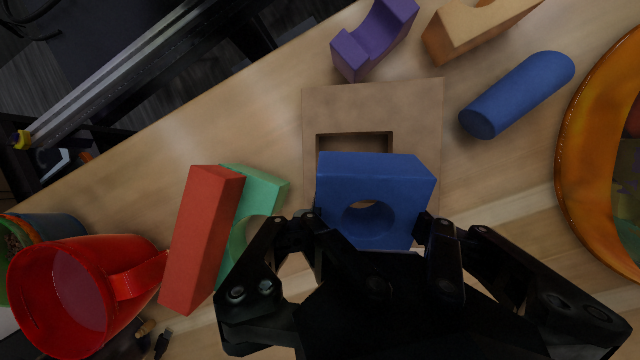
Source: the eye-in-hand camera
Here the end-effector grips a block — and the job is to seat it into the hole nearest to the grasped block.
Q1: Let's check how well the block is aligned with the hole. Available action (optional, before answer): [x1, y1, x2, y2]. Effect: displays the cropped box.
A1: [270, 70, 480, 280]
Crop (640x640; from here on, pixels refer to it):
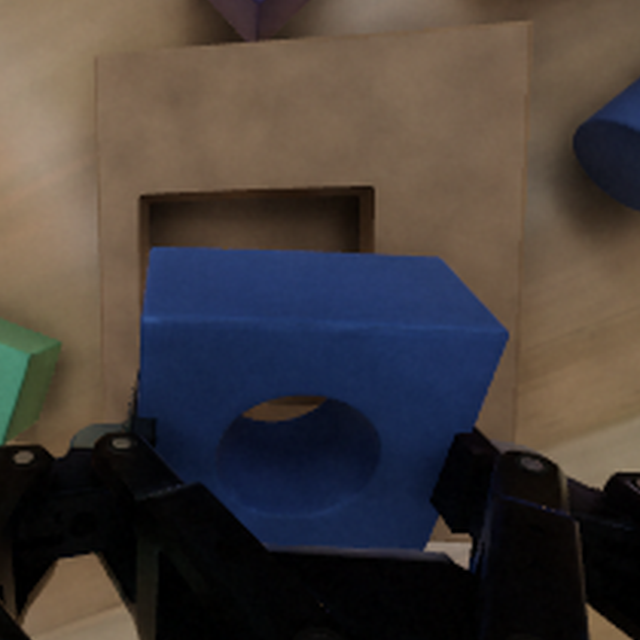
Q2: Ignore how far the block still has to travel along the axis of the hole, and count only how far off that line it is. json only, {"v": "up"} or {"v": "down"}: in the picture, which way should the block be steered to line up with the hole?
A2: {"v": "up"}
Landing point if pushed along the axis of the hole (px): (271, 357)
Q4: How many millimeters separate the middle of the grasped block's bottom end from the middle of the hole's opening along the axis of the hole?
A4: Unclear from nearly end-on: probably 10 to 31 mm. A side view would settle it.
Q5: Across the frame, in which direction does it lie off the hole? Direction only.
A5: right
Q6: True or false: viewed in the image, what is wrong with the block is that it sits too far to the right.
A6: True
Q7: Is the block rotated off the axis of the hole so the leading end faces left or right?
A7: Left
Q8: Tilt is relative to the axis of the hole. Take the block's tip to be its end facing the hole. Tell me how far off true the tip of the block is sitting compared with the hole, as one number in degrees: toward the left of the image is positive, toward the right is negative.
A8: 5°
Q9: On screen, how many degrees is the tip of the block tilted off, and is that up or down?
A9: 26°, up
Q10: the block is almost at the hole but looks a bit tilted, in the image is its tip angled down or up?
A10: its tip is angled up.
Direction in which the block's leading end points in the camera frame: [0.04, -0.52, 0.85]
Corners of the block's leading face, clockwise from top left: (148, 244), (443, 254), (378, 470), (145, 460)
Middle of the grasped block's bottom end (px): (276, 370)
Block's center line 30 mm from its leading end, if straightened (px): (284, 389)
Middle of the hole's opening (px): (252, 306)
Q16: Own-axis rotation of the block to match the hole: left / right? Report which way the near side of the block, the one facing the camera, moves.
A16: Left
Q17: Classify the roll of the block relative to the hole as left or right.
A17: Right
